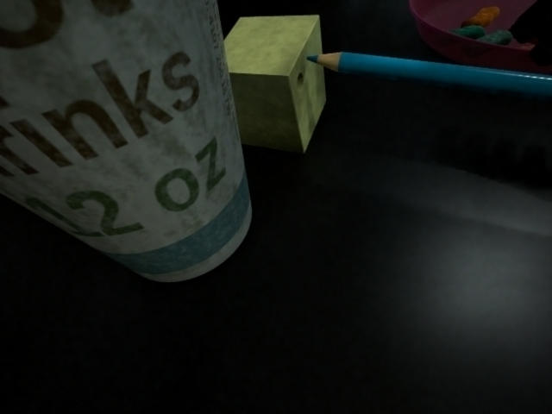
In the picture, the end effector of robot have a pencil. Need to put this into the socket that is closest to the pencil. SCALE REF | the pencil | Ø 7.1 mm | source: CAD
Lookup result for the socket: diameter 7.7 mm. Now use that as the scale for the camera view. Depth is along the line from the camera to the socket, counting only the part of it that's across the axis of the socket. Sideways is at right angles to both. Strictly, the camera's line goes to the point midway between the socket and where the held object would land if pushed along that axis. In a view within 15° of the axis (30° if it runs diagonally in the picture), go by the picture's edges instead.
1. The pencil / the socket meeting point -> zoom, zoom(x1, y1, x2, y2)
zoom(280, 0, 400, 120)
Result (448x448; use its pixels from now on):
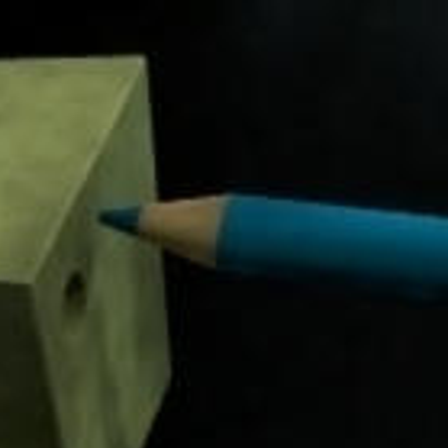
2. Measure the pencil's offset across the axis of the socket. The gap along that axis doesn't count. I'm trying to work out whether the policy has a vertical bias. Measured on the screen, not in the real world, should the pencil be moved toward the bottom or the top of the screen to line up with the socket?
Bottom
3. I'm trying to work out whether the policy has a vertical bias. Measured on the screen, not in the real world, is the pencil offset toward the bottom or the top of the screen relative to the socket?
Top
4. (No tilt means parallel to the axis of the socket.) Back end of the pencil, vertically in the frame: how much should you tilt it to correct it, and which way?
4.6°, up
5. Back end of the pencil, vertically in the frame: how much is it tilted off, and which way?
4.6°, down
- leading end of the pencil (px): (98, 216)
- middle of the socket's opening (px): (74, 307)
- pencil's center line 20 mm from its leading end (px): (277, 239)
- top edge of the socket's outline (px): (77, 269)
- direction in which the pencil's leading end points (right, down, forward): [-0.89, -0.31, 0.35]
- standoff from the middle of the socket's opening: 2.5 mm
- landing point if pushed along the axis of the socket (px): (76, 216)
